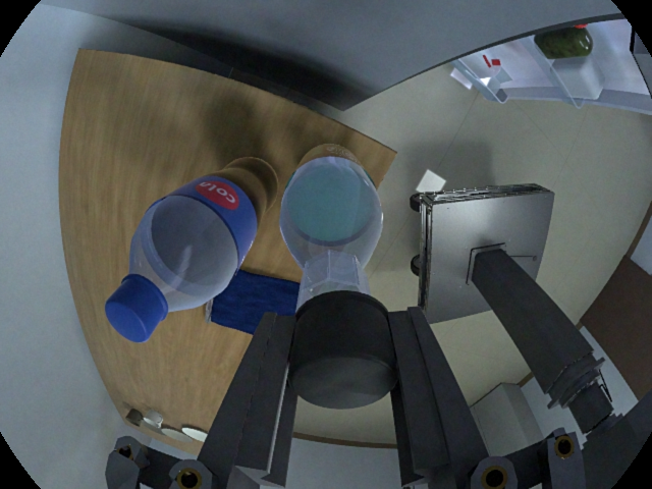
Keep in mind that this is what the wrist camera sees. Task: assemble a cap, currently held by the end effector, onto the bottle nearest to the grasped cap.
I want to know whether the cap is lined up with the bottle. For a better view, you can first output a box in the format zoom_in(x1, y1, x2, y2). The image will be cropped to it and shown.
zoom_in(250, 260, 420, 430)
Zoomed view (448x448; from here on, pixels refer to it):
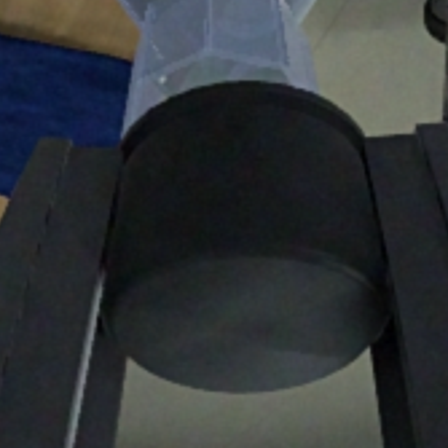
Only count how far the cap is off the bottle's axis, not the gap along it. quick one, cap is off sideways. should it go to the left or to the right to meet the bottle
to the left
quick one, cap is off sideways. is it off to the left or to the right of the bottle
to the right
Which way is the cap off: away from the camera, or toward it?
away
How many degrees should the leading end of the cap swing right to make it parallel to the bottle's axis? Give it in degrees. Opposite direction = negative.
-1
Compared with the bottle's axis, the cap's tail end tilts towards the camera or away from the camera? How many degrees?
0 degrees
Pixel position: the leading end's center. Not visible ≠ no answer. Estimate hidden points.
[243, 184]
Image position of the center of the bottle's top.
[221, 130]
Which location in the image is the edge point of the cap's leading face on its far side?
[245, 263]
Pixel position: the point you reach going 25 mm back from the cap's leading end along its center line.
[247, 330]
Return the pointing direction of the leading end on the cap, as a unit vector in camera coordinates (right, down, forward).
[0.02, -0.45, 0.89]
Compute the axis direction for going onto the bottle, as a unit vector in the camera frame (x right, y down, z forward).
[0.01, -0.46, 0.89]
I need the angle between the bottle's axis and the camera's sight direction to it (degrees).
42 degrees
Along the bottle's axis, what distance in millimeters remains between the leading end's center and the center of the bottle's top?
10.0 mm
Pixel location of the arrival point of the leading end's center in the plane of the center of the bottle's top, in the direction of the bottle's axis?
[240, 138]
